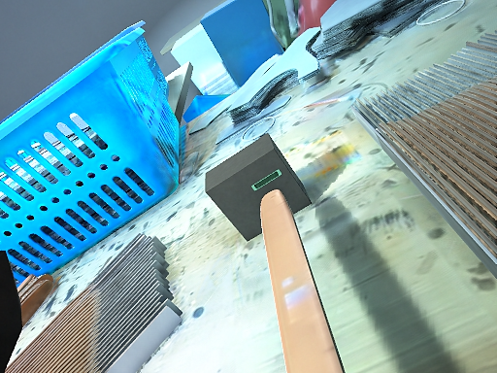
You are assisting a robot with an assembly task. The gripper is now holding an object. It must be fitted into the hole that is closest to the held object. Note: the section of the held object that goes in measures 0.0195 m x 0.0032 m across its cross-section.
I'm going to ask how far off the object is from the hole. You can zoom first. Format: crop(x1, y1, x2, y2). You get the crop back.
crop(210, 140, 330, 260)
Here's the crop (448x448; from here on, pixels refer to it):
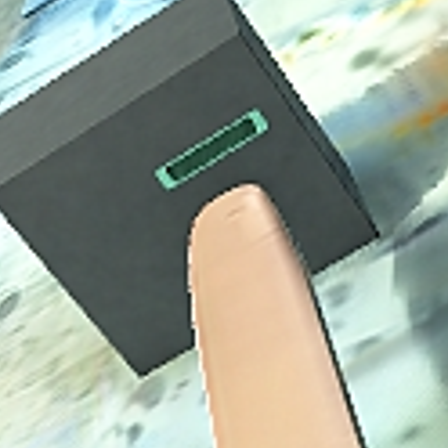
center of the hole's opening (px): [211, 150]
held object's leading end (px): [226, 200]
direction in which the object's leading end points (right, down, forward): [-0.06, -0.43, 0.90]
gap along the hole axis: 17.0 mm
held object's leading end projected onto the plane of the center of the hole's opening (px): [215, 159]
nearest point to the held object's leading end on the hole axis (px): [223, 190]
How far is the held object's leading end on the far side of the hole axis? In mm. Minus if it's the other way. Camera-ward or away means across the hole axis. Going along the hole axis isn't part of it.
+2.4
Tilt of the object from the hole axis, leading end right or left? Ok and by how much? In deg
right, 0.8°
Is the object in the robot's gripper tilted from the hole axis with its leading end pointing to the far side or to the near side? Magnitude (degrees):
far side, 3.4°
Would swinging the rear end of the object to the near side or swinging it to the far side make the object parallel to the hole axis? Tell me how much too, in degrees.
far side, 3.4°
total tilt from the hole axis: 3.5°
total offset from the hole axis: 2.4 mm
